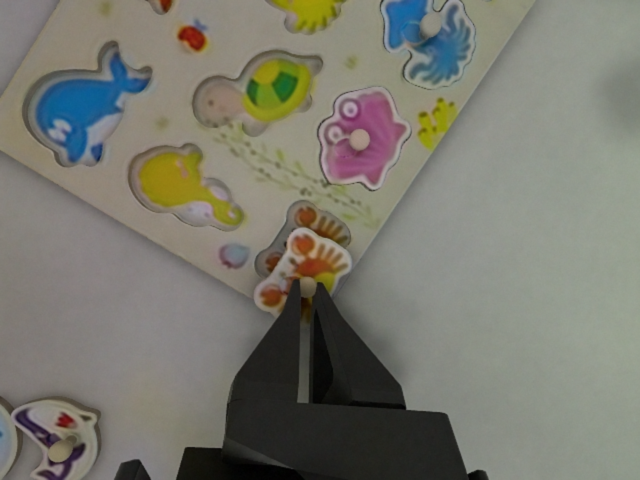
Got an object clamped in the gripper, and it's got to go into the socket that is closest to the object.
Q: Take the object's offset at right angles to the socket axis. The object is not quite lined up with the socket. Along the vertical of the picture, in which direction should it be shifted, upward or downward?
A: Upward
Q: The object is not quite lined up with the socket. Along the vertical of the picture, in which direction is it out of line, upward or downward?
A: Downward
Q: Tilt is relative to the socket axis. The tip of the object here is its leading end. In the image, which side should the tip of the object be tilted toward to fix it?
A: Right
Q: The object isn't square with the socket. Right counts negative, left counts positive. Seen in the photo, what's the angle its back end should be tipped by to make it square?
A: 5°
